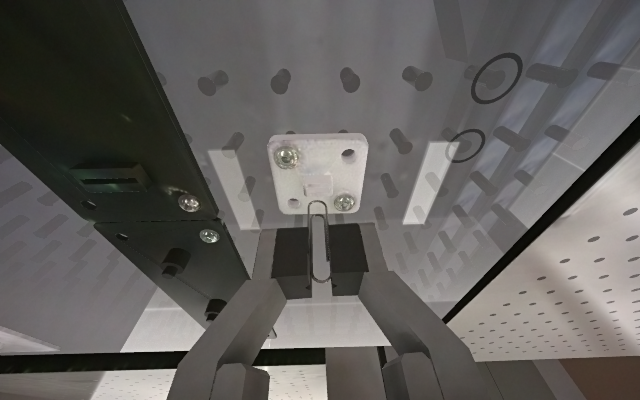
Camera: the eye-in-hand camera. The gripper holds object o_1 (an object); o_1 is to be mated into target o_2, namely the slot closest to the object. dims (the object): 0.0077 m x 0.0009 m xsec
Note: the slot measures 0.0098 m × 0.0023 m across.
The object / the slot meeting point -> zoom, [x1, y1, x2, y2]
[260, 170, 370, 280]
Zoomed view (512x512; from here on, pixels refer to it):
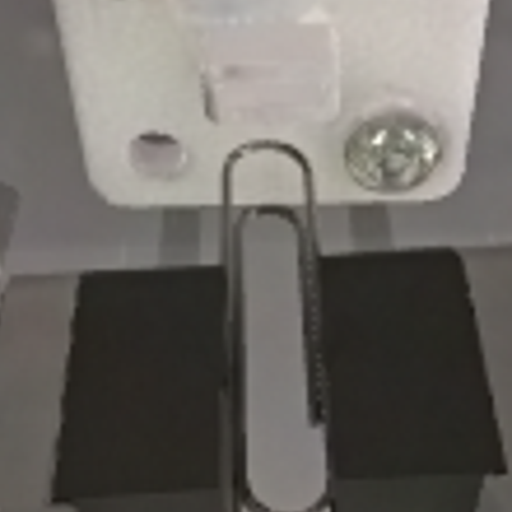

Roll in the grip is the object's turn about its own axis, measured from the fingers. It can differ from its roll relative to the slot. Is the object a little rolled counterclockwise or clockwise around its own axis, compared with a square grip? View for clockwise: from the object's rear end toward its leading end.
Clockwise

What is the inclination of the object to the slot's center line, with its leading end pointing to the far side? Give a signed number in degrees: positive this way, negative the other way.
-1

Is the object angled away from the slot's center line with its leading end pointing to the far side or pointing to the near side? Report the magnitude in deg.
1° to the near side
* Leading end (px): (266, 141)
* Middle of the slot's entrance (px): (271, 95)
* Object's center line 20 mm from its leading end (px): (273, 329)
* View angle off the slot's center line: 38°
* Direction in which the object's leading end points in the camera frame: [-0.04, -0.67, 0.74]
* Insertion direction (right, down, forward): [-0.02, -0.65, 0.76]
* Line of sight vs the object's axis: 42°
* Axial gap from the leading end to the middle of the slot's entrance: 6 mm
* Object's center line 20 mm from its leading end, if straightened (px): (268, 325)
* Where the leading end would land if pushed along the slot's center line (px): (265, 101)
